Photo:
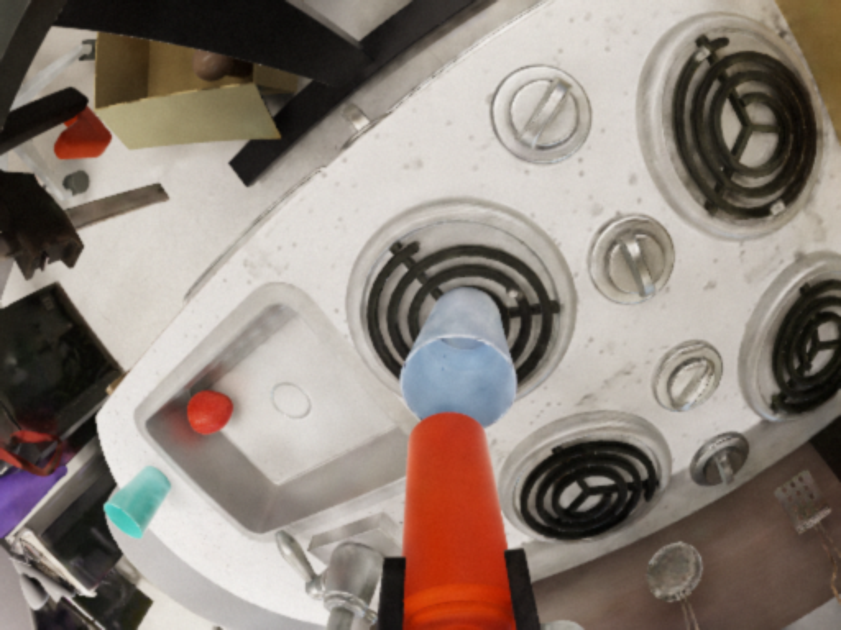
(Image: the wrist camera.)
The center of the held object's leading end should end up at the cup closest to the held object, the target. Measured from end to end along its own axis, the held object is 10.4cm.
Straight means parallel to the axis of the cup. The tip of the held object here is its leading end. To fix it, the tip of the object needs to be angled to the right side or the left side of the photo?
It needs to be angled to the right side.
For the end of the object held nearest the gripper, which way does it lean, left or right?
right
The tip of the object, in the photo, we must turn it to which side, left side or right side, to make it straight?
right
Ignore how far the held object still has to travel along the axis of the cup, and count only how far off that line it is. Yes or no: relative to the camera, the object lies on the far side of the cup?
Yes
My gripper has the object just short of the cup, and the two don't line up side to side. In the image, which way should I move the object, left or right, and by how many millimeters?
Right, 2 mm
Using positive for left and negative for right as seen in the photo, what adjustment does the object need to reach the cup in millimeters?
-2 mm
